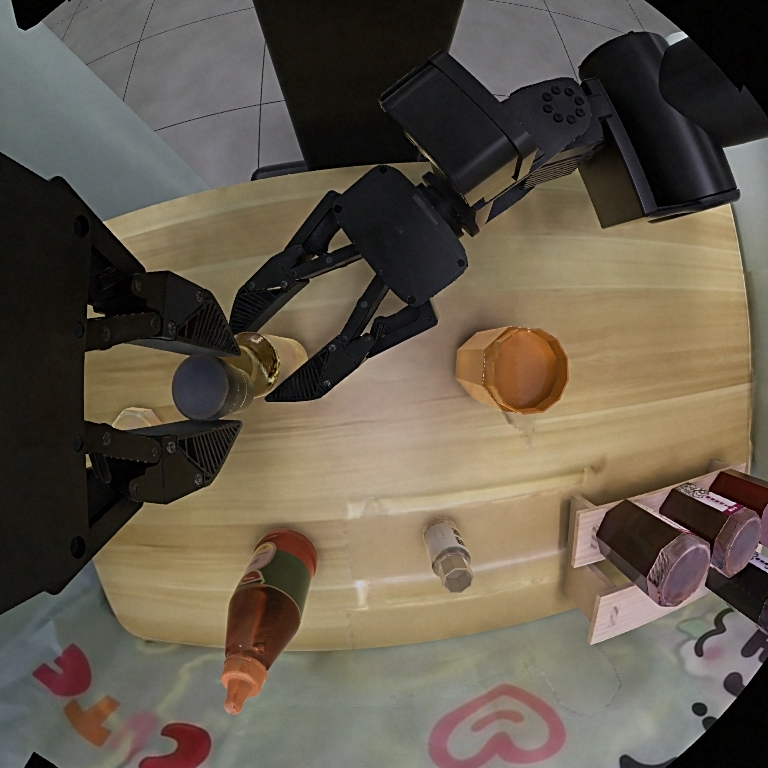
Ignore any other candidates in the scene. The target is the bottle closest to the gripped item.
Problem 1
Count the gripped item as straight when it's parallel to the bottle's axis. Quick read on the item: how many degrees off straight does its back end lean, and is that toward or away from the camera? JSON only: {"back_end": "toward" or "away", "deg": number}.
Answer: {"back_end": "away", "deg": 2.4}
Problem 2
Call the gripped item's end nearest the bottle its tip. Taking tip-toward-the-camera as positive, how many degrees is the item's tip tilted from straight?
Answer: 2.4 degrees
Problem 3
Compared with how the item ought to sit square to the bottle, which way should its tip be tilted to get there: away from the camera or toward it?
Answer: Away from the camera
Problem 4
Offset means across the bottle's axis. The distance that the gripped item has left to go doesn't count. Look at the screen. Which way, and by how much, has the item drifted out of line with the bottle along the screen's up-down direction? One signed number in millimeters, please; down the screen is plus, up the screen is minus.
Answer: +14.0 mm
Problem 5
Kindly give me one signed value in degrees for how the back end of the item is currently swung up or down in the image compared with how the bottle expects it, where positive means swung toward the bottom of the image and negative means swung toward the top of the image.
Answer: -7.7°
